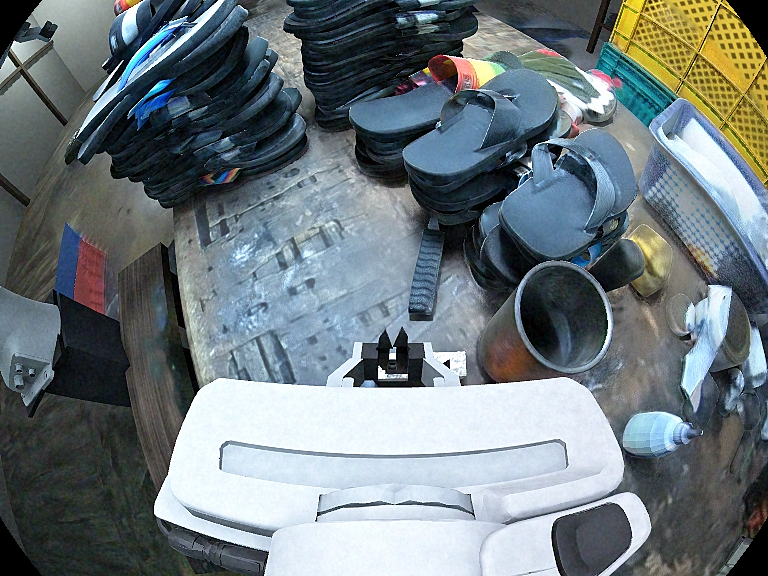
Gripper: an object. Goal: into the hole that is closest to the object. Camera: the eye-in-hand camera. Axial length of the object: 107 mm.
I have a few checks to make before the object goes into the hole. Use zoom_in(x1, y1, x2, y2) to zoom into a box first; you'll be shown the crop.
zoom_in(350, 330, 450, 430)
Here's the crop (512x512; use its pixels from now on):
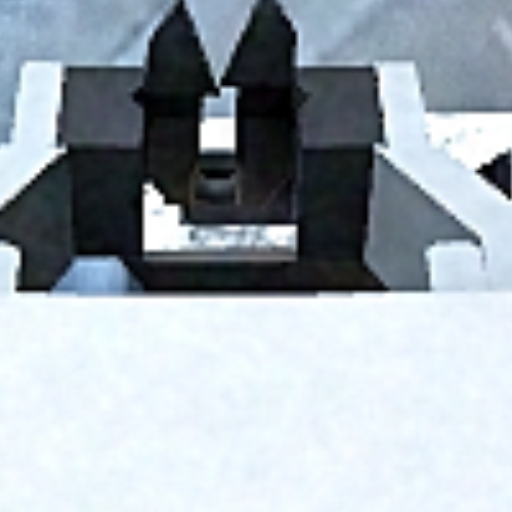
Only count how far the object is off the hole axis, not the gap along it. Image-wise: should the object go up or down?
Up
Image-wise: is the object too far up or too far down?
Too far down
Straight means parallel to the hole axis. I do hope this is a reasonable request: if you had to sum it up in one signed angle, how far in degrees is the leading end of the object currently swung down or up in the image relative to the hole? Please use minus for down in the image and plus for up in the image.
-3°
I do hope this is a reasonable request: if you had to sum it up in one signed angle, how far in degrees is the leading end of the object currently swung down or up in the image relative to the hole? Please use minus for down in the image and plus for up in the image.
-3°
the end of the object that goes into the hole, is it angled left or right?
left
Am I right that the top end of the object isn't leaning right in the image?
No
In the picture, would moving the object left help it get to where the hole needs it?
No
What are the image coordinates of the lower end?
(214, 194)
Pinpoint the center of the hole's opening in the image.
(251, 187)
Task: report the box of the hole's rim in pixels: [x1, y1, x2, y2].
[182, 150, 320, 224]
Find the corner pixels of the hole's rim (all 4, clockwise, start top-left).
(183, 152), (319, 150), (320, 222), (182, 224)
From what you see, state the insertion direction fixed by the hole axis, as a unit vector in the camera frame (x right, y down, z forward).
[0.08, 0.37, 0.92]
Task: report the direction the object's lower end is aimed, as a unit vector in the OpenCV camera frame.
[0.02, 0.43, 0.90]
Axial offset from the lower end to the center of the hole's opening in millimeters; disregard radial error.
Hard to tell when looking along the axis: about 3 to 30 mm. A side view would help.
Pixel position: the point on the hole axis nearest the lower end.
(250, 181)
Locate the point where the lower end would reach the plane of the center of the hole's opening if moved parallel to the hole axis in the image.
(217, 199)
